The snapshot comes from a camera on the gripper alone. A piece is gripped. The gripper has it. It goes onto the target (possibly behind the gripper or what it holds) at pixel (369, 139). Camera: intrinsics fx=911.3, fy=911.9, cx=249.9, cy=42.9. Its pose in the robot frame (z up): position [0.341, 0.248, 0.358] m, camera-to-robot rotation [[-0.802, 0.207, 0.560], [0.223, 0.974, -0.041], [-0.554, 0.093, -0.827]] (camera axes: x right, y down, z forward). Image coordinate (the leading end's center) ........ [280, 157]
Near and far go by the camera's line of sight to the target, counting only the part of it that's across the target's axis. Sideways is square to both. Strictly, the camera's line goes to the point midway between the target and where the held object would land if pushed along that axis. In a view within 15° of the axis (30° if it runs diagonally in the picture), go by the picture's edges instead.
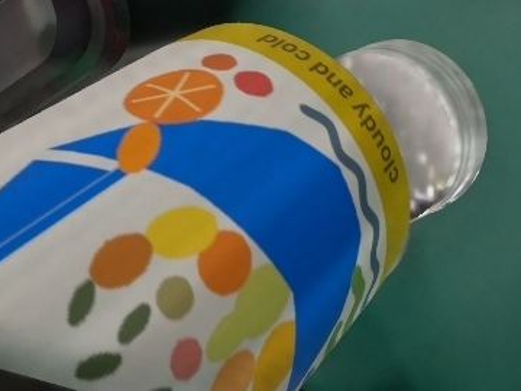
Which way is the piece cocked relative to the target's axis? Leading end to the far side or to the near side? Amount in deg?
near side, 8 degrees
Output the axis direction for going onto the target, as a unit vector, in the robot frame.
[0.00, 0.00, -1.00]
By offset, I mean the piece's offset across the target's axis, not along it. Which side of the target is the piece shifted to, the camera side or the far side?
The far side, 12 mm.
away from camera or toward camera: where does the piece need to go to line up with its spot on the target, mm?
toward camera, 12 mm
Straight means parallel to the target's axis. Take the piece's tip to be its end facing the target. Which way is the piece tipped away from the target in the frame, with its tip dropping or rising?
rising
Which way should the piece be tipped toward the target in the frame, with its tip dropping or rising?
dropping
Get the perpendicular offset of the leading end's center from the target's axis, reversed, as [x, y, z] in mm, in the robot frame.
[-12.3, 1.2, 0.0]
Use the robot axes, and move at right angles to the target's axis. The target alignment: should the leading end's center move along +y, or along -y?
+y
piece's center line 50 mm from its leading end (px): [123, 289]
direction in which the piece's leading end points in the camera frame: [0.56, -0.35, 0.75]
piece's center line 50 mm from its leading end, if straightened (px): [121, 216]
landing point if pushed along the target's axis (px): [320, 142]
